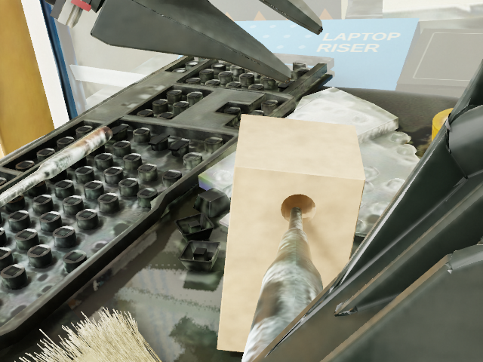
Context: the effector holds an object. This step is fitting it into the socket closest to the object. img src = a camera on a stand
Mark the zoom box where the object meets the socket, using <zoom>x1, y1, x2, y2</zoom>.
<zoom>220, 160, 360, 300</zoom>
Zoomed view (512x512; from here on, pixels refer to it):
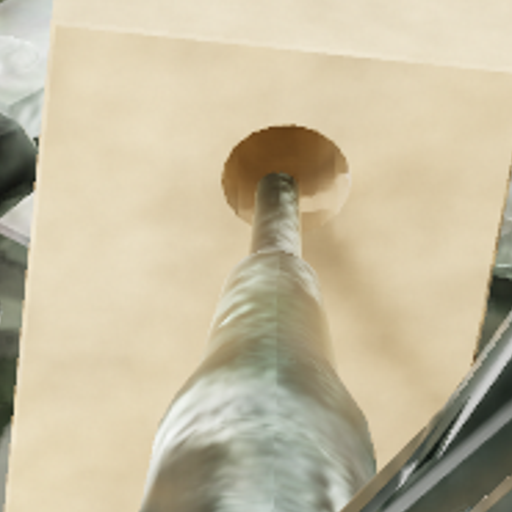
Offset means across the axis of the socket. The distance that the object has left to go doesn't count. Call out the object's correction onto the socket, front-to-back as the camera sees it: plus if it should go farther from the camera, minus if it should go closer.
-0.8 mm
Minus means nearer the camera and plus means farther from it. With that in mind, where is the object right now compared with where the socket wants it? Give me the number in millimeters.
+0.8 mm
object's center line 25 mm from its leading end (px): (272, 304)
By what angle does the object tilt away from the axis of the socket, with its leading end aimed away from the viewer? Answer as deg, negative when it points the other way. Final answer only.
6.6
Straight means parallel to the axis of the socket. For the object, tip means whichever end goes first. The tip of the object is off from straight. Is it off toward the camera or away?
away
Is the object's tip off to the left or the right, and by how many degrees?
The right, 1.6°
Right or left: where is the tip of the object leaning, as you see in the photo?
right
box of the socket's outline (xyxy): [222, 124, 350, 234]
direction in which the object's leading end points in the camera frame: [0.09, -0.37, 0.92]
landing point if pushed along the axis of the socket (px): (277, 187)
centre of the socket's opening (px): (286, 180)
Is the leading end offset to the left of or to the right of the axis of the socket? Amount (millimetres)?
0.8 mm left
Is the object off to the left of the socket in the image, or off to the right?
It's off to the left.
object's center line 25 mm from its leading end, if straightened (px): (280, 331)
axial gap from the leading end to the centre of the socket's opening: 0.9 mm
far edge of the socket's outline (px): (287, 235)
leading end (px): (277, 191)
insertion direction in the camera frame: [0.06, -0.48, 0.88]
